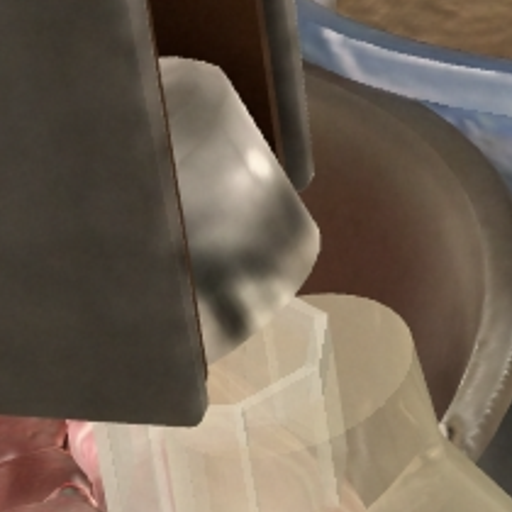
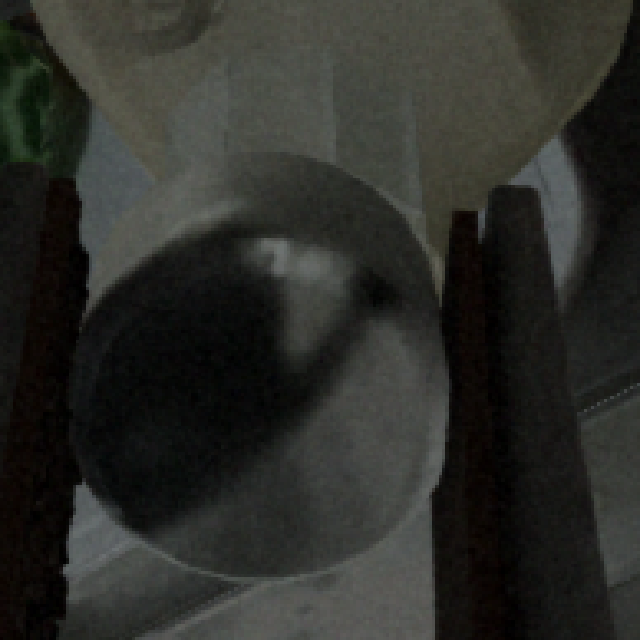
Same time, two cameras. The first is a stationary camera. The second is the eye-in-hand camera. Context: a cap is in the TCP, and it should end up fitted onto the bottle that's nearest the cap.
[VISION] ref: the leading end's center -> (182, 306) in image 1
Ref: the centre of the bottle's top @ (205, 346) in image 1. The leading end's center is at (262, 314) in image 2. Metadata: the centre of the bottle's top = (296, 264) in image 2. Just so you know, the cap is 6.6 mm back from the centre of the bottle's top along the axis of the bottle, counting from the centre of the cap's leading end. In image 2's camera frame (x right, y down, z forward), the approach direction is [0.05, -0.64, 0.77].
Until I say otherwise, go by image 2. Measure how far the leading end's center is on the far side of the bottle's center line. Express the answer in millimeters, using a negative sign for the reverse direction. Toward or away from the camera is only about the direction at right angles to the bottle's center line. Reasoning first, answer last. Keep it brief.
Image 2: leading end at (262, 314), bottle at (296, 264)
Image 1: leading end at (182, 306), bottle at (205, 346)
Let g be the gap along the axis, d the offset away from image 2's camera, and s the offset to the right in image 2
s ≈ -3.0 mm
In image 2 it looks 4.2 mm out along the axis: 0.72 g + 0.7 d + 0.01 s = 4.2
In image 1 it looks 4.1 mm out along the axis: 0.84 g - 0.18 d + 0.51 s = 4.1
Solving: g = 6.6 mm, d = -0.7 mm
Answer: -0.7
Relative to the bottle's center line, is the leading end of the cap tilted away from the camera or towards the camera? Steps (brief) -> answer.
If it were straight, the cap would be seen about 47° from end-on
It's seen about 25° from end-on
Its tail end leans 47 - 25 = 22° towards the camera, so its leading end points away from the camera
Answer: Away
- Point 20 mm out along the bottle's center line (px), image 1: (176, 170)
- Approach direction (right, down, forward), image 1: [0.13, 0.85, 0.51]
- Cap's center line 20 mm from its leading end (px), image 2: (257, 427)
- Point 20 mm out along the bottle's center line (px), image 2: (298, 443)
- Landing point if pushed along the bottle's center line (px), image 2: (262, 259)
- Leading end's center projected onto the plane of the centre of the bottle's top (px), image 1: (191, 363)
